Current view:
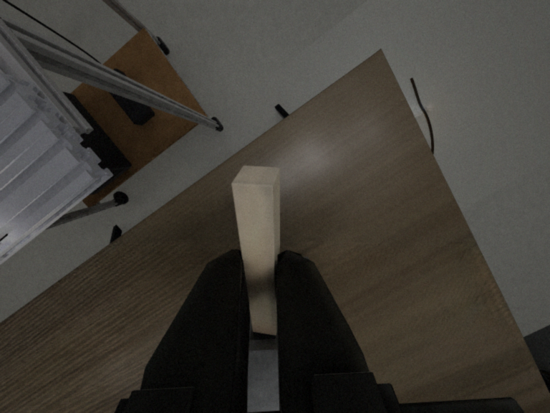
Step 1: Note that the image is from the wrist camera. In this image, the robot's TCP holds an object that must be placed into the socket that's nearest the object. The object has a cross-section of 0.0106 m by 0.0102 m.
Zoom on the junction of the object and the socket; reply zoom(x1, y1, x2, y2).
zoom(170, 220, 320, 370)
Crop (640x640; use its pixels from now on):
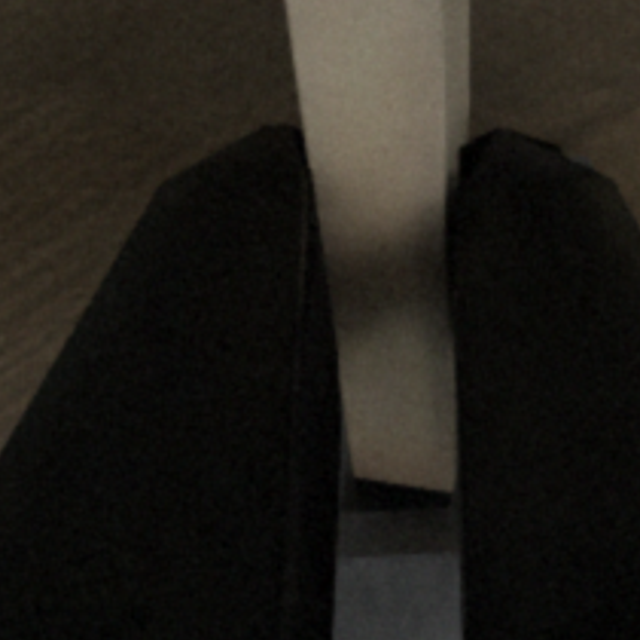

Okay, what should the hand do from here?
Swing the object's rear end 20° farther from the camera, pivoting on its leading end. Twist it 11° counterclockwise, as seen from its rear end. Move the object 1.7 mm left and 2.7 mm farther from the camera. Then guide it straight in.

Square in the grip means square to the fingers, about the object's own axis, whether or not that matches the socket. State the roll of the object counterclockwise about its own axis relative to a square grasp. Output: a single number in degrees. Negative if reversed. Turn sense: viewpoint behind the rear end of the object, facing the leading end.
-12

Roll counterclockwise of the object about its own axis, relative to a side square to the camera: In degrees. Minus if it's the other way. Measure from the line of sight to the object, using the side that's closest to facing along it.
-15
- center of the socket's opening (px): (399, 464)
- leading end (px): (413, 432)
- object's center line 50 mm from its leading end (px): (388, 53)
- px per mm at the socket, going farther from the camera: 7.4
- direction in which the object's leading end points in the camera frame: [0.02, 0.83, 0.56]
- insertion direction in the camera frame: [0.05, 0.97, 0.24]
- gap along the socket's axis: 6.2 mm
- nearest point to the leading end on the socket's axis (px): (395, 414)
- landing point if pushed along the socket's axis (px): (417, 483)
